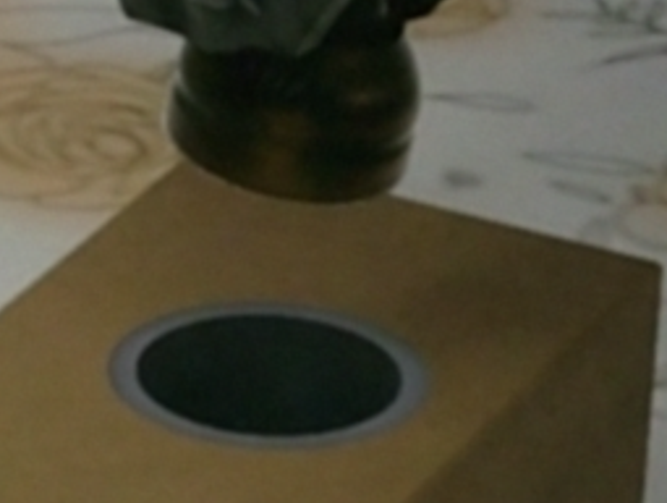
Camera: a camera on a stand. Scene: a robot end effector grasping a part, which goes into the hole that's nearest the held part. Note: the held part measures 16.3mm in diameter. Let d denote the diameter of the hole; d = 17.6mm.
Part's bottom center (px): (284, 146)
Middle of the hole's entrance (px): (268, 374)
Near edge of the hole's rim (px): (265, 436)
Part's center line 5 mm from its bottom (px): (300, 79)
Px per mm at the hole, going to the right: 15.2
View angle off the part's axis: 64°
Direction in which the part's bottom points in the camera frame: [-0.16, 0.85, 0.50]
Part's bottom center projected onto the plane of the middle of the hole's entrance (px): (271, 374)
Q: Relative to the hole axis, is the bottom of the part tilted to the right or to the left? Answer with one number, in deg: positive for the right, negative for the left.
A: -9
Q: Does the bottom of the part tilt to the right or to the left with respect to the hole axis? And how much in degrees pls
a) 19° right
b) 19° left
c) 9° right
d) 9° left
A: d
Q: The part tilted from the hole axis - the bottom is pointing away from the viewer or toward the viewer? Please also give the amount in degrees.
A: 1° away
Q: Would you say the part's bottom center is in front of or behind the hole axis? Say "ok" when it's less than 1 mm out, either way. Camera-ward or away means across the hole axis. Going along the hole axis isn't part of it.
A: ok
